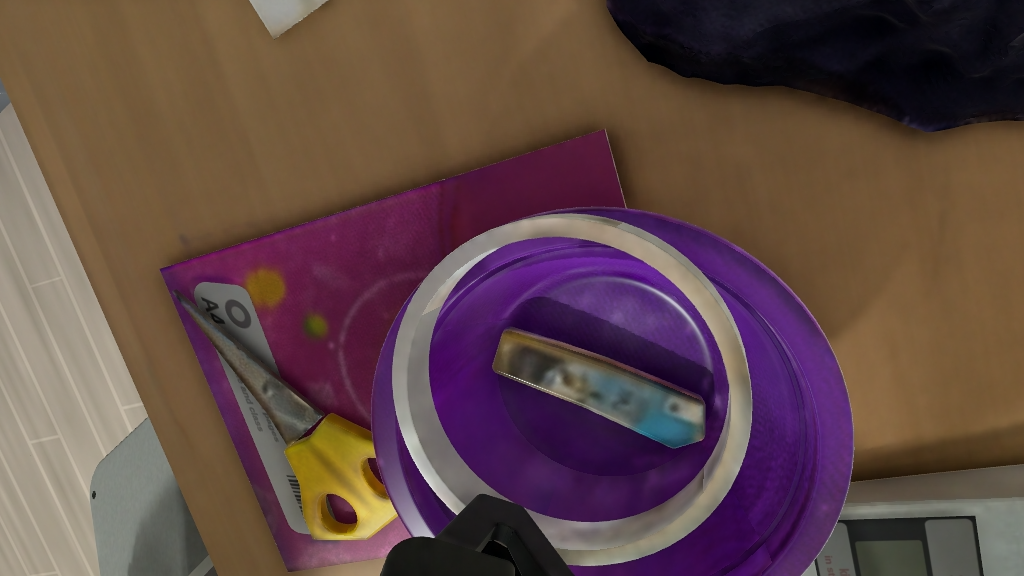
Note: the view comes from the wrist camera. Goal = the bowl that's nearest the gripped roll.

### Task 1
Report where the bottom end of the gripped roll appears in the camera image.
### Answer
(568, 382)
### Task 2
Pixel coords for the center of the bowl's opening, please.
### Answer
(594, 450)
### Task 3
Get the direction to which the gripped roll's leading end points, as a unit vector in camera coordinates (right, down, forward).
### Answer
[0.30, -0.18, 0.94]
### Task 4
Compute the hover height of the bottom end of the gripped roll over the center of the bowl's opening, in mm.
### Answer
25 mm
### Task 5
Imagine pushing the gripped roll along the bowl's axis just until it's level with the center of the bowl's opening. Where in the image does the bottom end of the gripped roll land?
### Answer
(576, 351)
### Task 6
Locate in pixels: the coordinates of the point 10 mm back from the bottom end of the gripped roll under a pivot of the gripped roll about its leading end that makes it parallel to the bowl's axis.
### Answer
(564, 397)
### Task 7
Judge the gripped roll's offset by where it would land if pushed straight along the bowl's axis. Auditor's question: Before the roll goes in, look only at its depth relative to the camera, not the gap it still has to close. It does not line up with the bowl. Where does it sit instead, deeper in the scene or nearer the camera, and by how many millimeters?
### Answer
Nearer the camera, 33 mm
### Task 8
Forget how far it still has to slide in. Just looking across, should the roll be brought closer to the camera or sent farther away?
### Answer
farther away
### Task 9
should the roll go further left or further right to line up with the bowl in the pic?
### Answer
further right
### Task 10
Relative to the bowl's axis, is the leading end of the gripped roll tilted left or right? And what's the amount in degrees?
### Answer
Right, 7°
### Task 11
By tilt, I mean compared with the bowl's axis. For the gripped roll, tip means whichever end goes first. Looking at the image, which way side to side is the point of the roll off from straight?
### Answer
Right
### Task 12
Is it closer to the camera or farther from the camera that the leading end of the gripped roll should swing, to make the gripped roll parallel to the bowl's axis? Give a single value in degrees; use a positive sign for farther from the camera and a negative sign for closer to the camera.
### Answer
-3
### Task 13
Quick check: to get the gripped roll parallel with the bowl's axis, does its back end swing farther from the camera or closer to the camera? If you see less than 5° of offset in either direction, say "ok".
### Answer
ok
